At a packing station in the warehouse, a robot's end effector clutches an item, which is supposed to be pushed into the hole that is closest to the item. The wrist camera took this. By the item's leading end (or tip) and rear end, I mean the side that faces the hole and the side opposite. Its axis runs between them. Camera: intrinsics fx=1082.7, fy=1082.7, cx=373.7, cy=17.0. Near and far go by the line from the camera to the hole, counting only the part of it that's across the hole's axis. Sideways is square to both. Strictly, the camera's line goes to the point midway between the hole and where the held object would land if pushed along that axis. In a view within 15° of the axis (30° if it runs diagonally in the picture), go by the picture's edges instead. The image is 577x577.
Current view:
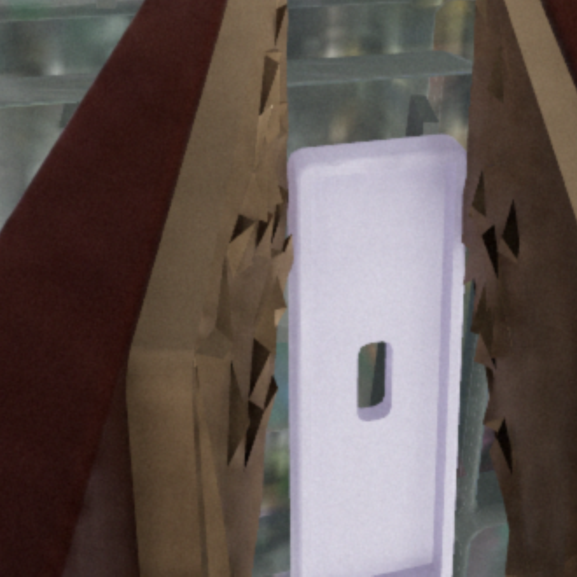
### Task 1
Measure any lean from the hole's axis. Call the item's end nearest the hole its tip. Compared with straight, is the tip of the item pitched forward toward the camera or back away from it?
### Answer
The tip is pitched back away from the camera.
